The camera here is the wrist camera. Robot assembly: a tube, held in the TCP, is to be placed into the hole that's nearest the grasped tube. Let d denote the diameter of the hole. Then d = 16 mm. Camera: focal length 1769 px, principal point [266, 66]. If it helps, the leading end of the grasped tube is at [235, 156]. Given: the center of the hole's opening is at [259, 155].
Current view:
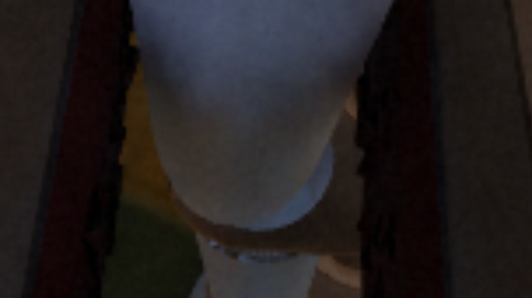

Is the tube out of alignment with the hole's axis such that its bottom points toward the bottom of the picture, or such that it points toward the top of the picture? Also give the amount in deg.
up, 1 degree

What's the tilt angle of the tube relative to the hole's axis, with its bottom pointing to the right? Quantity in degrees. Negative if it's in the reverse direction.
-1

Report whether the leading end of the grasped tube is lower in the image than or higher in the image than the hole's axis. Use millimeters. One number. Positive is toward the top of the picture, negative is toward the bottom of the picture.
-0.5

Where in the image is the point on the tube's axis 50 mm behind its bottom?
[249, 56]

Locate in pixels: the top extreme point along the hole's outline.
[259, 81]

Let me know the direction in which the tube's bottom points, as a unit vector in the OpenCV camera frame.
[-0.04, 0.21, 0.98]

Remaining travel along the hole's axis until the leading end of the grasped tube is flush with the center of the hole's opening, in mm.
Can't tell exactly from nearly end-on: probably 0 to 6 mm. A side view would settle it.

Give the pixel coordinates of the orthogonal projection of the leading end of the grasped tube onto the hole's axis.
[259, 151]

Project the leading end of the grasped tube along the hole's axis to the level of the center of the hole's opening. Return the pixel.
[235, 160]

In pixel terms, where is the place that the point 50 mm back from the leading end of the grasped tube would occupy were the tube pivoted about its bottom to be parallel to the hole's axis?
[238, 41]
